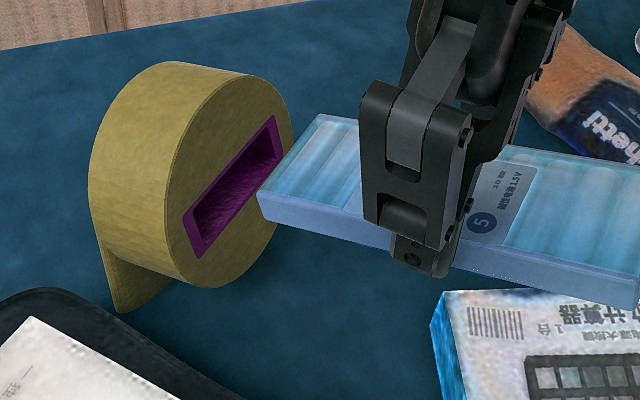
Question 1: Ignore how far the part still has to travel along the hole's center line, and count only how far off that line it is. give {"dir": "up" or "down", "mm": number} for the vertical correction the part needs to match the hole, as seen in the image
{"dir": "down", "mm": 13.9}
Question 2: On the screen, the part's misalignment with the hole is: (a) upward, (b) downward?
(a) upward
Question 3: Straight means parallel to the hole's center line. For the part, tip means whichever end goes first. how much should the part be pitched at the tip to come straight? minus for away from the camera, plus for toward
+3°
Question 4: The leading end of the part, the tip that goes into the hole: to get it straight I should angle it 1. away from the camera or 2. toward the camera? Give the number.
2
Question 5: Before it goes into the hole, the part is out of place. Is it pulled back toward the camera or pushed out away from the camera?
Pushed out
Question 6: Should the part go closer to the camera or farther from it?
Closer
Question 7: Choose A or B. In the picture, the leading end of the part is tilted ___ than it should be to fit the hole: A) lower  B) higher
A
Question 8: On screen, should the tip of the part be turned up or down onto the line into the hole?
up
